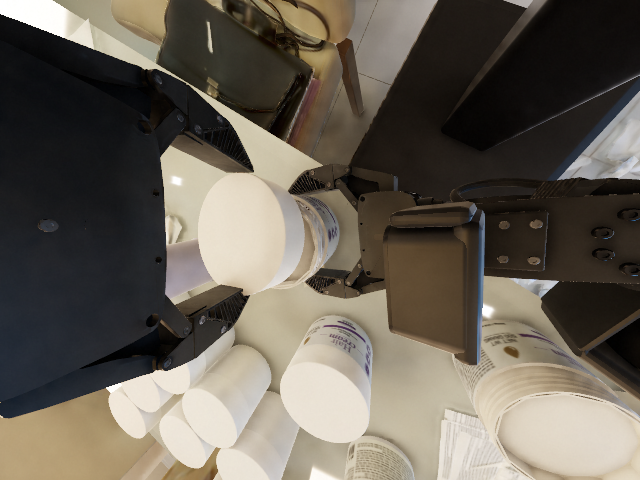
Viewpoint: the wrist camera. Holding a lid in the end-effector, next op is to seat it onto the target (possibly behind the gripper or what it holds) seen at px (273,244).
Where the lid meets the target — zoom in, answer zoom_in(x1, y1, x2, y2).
zoom_in(170, 120, 370, 320)
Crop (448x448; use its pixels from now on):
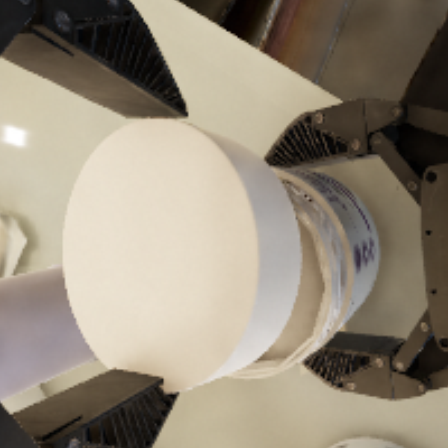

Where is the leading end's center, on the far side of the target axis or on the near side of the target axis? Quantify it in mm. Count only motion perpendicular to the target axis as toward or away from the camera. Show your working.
Leading end at (198, 256), target at (230, 279)
Gap along the axis ≈ 10.1 mm
Pushed straight on, it lands at (212, 252)
Its miss has a component of 8.7 px to the far side
Scale that way ≈ 1.91 px/mm
Offset = 8.7 / 1.91 = 4.6 mm
Answer: Far side, 4.6 mm

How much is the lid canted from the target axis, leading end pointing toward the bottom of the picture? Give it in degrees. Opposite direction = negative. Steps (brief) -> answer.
Leading end at (198, 256)
20 mm back along its center line: (160, 256)
If it were straight, that would be at (166, 264)
The difference has a component of 9.2 px toward the top of the picture
At about 2.66 px/mm, that's 9.2 / 2.66 = 3.5 mm
Its tail end leans asin(3.5 / 20) = 10° that way, so its leading end points toward the bottom of the picture
Answer: +10

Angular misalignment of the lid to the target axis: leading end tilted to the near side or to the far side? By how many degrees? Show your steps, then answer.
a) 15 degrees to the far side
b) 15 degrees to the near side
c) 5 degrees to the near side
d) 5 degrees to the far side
Leading end at (198, 256)
20 mm back along its center line: (160, 256)
If it were straight, that would be at (166, 264)
The difference has a component of 4.0 px to the far side
At about 2.13 px/mm, that's 4.0 / 2.13 = 1.9 mm
Its tail end leans asin(1.9 / 20) = 5° that way, so its leading end points to the near side
Answer: c

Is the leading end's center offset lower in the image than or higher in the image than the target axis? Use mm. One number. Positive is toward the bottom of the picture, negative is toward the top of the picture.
-14.0

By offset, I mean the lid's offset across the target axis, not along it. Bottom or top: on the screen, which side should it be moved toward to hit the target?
bottom
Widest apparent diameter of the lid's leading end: 240 px
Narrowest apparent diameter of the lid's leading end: 183 px
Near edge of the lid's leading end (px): (296, 219)
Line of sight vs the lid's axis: 44 degrees
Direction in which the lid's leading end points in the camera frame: [0.43, -0.04, 0.90]
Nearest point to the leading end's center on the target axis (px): (218, 284)
